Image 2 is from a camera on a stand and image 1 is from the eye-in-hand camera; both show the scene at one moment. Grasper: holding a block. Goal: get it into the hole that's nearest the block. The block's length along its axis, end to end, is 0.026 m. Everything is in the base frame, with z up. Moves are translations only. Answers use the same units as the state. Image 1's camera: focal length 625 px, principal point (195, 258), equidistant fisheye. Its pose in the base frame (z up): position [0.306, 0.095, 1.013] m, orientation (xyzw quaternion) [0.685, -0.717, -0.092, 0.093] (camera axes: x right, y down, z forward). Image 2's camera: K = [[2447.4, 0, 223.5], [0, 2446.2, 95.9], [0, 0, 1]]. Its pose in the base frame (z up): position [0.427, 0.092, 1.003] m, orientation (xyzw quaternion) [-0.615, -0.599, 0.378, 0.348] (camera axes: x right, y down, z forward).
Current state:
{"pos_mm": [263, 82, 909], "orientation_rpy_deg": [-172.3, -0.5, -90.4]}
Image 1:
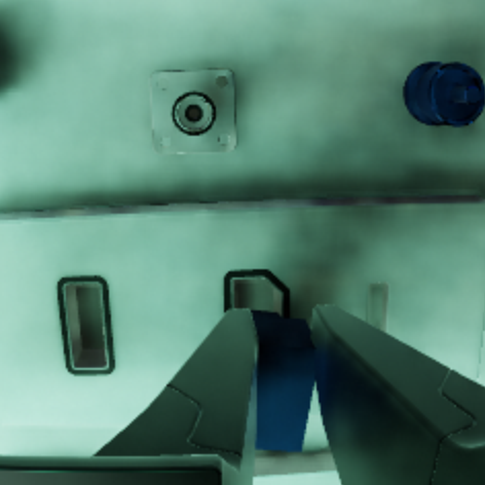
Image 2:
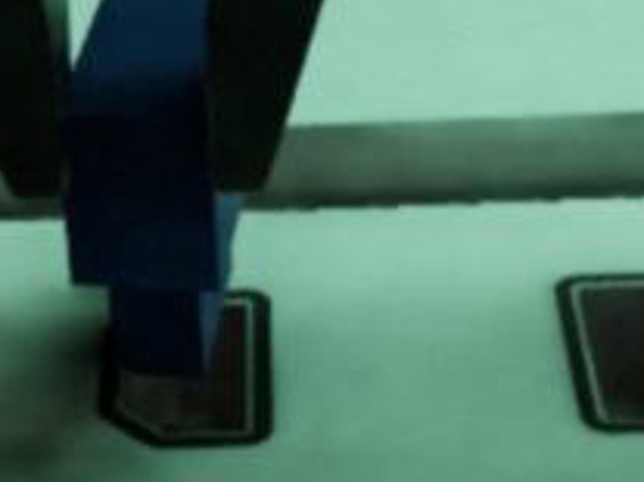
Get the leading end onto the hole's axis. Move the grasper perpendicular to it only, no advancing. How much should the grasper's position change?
[6, 1, 0]
